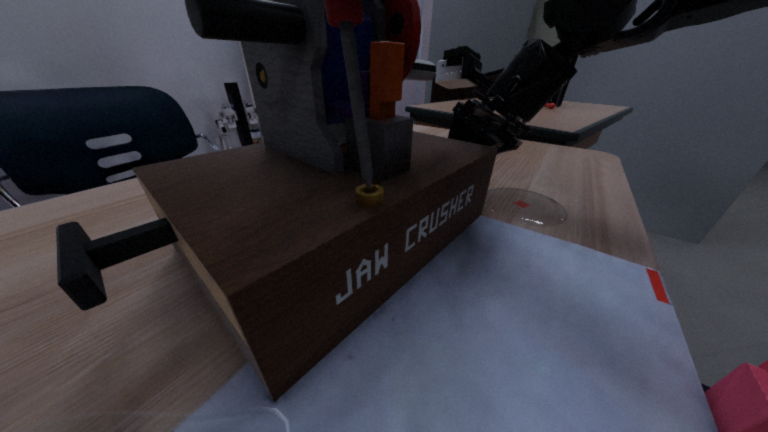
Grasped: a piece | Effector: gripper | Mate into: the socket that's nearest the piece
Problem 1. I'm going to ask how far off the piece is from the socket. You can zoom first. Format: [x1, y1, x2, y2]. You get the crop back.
[330, 120, 430, 220]
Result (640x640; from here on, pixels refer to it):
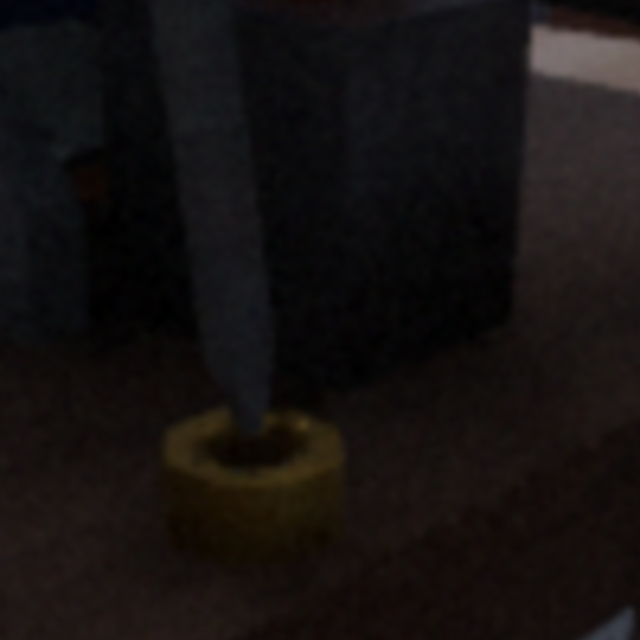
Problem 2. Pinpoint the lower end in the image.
[250, 432]
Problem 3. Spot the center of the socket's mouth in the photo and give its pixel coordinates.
[252, 443]
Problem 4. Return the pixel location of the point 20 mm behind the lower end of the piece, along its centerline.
[217, 198]
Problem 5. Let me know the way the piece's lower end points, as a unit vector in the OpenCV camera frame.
[0.11, 0.90, 0.43]
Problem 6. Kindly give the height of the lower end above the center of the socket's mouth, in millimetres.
2.6 mm
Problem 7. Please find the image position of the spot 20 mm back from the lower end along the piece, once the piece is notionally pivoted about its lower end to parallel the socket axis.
[246, 203]
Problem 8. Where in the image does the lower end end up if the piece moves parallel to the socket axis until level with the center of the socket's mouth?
[251, 459]
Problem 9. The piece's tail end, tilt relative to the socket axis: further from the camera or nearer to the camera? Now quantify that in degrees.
further, 6 deg
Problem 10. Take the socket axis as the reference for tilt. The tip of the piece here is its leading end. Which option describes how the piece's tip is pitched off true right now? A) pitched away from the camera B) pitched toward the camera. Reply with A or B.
B
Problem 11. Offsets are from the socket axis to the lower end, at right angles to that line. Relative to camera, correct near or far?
Far
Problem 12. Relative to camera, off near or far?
Near
